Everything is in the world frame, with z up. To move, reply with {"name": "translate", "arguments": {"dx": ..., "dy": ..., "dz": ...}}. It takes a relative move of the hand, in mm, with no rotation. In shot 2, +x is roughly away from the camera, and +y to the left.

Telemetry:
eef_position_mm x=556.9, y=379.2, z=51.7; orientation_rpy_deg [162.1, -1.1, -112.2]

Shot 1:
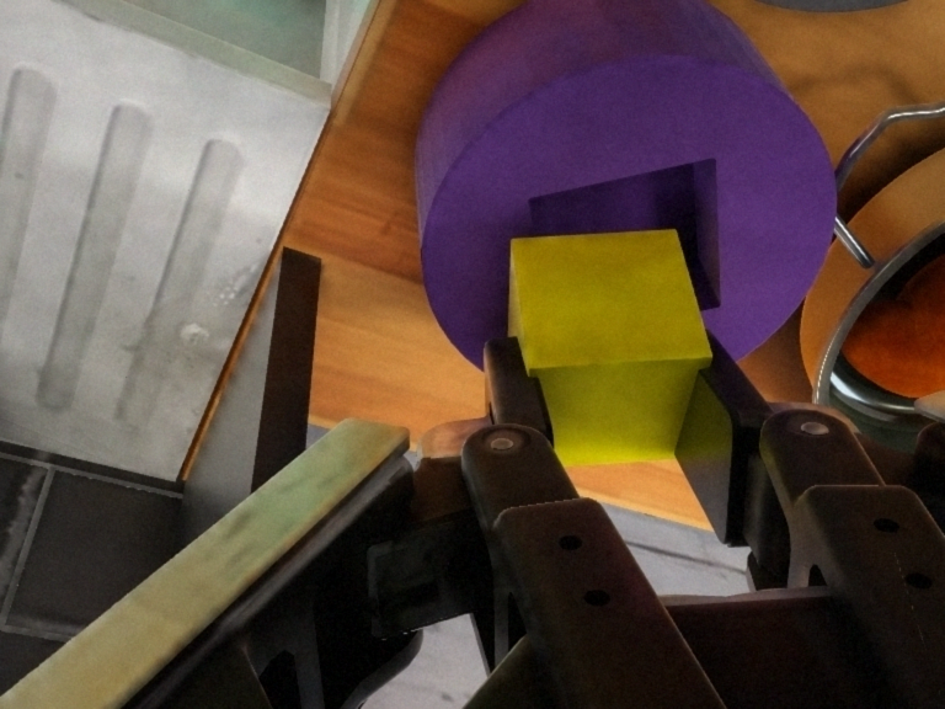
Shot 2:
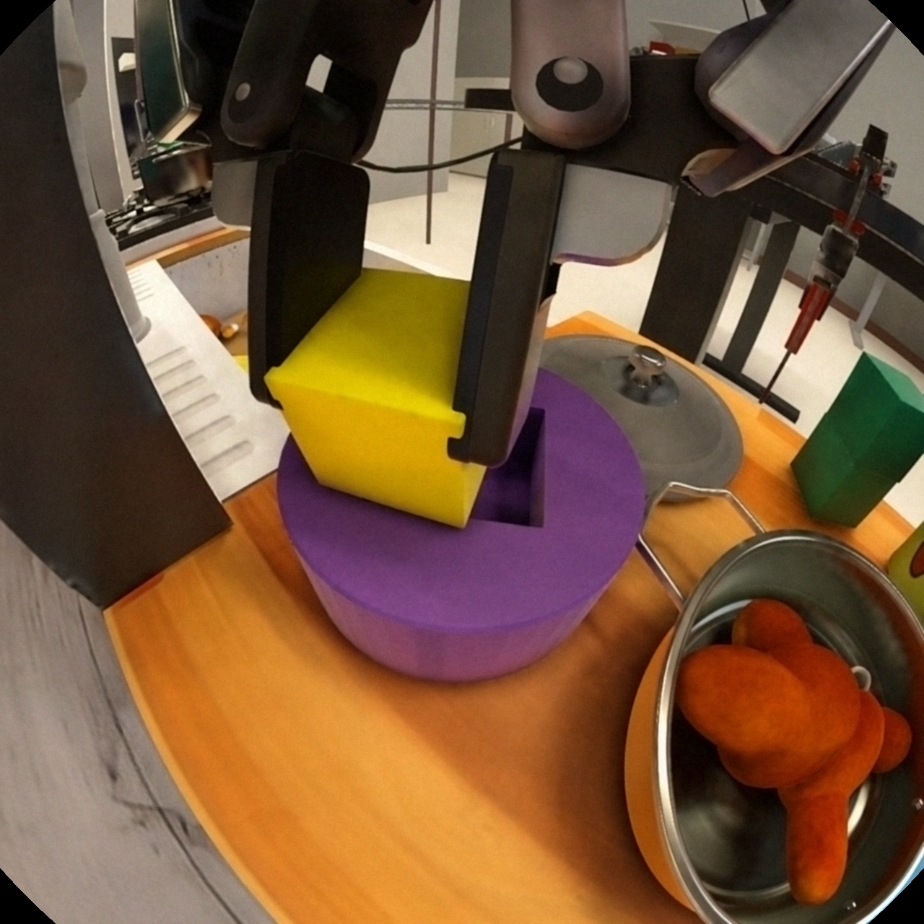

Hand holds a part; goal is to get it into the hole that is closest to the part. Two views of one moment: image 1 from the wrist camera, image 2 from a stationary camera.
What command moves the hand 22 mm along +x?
{"name": "translate", "arguments": {"dx": 22.0, "dy": 0.0, "dz": 0.0}}

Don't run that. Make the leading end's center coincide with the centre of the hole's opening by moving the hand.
{"name": "translate", "arguments": {"dx": 1.4, "dy": -9.5, "dz": -3.4}}
